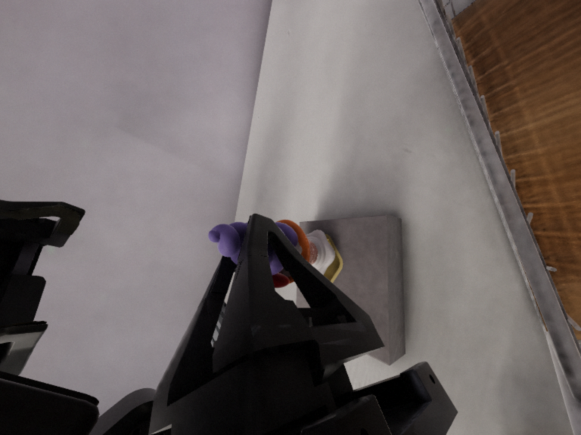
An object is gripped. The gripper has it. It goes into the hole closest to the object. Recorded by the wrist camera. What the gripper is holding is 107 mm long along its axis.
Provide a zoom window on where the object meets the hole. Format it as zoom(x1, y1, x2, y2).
zoom(170, 165, 440, 435)
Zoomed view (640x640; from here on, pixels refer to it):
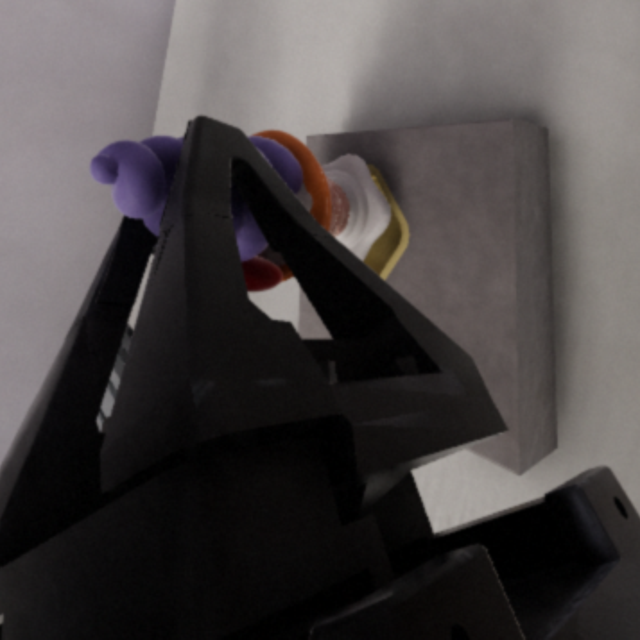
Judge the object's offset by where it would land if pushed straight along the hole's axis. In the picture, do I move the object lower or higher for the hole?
Move it lower in the picture.
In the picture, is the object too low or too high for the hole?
It's too high in the picture.
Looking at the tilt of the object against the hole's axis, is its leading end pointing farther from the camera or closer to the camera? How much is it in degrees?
9.6° farther
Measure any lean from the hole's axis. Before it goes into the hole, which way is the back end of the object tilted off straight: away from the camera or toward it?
The back end is tilted 9.6° toward the camera.
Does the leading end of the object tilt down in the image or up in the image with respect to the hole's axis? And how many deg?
0.3° down
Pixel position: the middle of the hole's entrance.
(355, 227)
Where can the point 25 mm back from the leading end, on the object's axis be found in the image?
(301, 209)
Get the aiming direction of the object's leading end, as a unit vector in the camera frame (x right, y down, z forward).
[0.66, 0.15, 0.74]
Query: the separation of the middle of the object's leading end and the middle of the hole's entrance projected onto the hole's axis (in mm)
7.5
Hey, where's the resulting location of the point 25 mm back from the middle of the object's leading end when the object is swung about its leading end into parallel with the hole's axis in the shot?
(293, 209)
